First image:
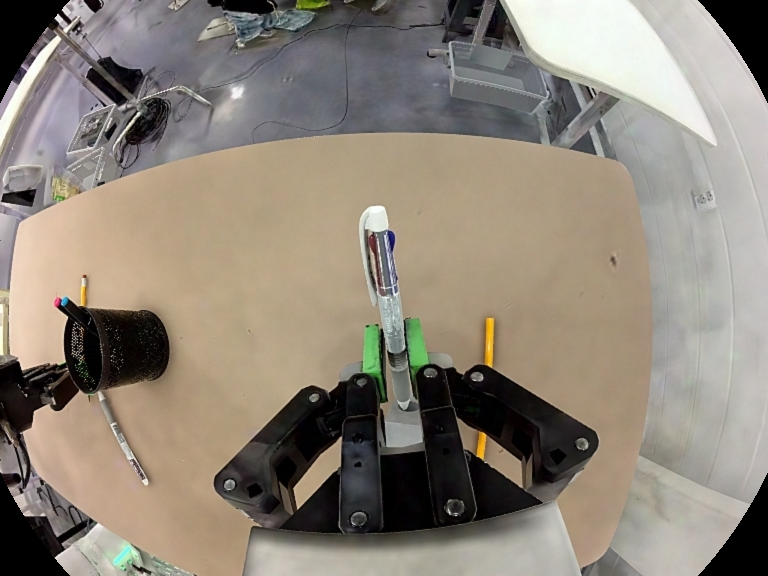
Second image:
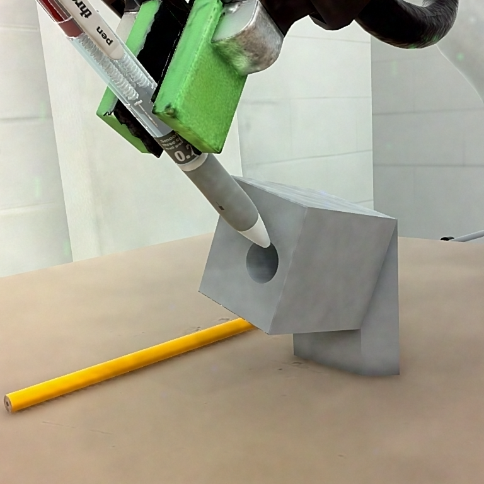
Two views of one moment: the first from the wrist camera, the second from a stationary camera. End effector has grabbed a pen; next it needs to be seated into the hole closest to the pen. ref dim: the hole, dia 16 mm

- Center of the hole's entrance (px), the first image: (408,406)
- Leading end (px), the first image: (404,407)
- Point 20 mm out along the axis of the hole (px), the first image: (410,381)
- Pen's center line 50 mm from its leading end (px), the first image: (398,364)
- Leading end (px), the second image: (266,243)
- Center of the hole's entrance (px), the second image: (261,261)
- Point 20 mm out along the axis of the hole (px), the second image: (221,259)
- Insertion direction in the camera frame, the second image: [0.70, 0.05, 0.71]
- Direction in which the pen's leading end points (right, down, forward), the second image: [0.46, 0.52, 0.72]
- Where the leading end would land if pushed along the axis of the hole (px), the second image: (270,244)
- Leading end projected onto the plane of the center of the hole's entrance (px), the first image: (404,410)
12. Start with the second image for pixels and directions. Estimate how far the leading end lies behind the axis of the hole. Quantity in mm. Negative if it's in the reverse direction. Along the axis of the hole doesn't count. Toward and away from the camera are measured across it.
-3.9
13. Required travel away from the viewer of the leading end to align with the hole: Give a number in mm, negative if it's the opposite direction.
3.9
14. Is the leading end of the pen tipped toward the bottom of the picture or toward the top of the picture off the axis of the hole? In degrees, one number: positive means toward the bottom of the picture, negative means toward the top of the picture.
29
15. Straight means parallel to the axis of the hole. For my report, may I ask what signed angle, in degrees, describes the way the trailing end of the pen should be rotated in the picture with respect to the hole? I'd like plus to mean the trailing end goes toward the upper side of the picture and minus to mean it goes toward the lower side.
-29°
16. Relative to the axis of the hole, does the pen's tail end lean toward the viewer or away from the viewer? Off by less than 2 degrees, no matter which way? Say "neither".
Toward
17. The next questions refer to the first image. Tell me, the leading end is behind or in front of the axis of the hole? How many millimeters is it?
In front, 6.8 mm
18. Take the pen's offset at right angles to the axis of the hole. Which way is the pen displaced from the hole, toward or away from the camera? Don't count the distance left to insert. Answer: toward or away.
toward
